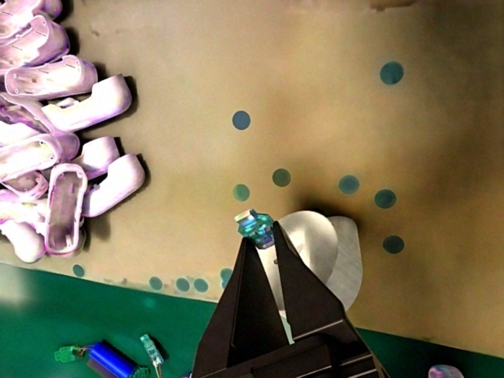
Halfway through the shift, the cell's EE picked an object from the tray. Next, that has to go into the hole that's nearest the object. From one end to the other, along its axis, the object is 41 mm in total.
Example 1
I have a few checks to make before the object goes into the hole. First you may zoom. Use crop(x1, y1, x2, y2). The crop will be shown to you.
crop(200, 170, 330, 300)
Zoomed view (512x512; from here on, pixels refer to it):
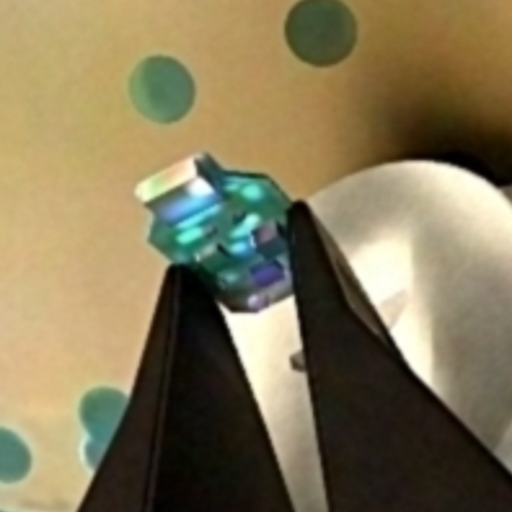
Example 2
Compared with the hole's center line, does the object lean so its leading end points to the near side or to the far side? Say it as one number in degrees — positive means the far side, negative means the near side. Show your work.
Leading end at (294,294)
30 mm back along its center line: (203,207)
If it were straight, that would be at (171,202)
The difference has a component of 24.4 px to the near side
At about 4.0 px/mm, that's 24.4 / 4.0 = 6.1 mm
Its rear end leans asin(6.1 / 30) = 12° that way, so its leading end points to the far side
Answer: 12
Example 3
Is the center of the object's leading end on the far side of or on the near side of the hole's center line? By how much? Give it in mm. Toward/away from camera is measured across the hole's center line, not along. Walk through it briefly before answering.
Leading end at (294,294), hole at (350,339)
Gap along the axis ≈ 19.9 mm
Pushed straight in, it lands at (365,347)
Its miss has a component of 16.3 px to the near side
Scale that way ≈ 4.29 px/mm
Offset = 16.3 / 4.29 = 3.8 mm
Answer: Near side, 3.8 mm
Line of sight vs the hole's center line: 45 degrees
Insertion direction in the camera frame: [0.64, 0.55, 0.54]
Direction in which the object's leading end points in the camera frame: [0.49, 0.54, 0.69]
